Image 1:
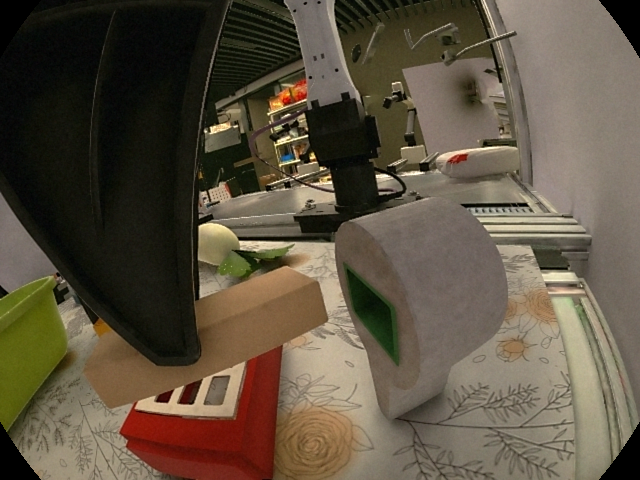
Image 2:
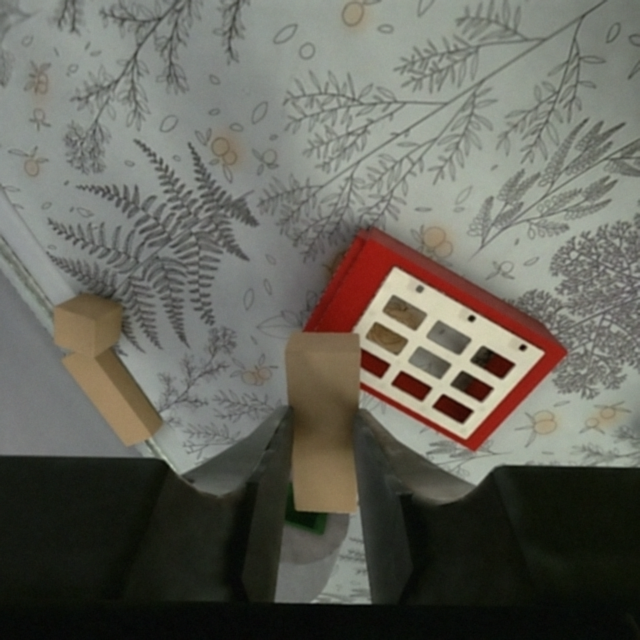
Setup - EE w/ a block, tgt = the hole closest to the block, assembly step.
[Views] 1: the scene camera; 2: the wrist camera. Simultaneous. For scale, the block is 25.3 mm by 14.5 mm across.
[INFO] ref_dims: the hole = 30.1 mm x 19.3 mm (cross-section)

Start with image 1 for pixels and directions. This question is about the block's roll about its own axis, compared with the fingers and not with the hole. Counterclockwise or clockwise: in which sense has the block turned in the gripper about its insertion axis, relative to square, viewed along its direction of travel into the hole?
Clockwise
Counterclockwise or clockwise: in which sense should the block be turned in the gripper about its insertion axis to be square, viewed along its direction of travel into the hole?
Counterclockwise
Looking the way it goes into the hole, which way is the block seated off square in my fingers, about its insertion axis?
Clockwise
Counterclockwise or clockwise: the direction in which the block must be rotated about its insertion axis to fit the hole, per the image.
clockwise
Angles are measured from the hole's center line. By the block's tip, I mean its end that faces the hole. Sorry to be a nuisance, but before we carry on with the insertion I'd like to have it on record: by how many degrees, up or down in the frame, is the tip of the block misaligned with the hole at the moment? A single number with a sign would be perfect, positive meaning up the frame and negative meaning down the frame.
+6°
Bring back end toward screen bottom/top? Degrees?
Toward screen top, 6°
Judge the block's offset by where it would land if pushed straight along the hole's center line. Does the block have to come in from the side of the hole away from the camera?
Yes
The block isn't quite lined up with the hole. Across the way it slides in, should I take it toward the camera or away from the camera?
toward
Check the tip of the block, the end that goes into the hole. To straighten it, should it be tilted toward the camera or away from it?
Toward the camera
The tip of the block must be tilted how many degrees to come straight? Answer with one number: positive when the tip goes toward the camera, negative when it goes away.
+14°
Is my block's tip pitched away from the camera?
Yes.
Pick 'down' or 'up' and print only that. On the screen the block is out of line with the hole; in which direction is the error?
up
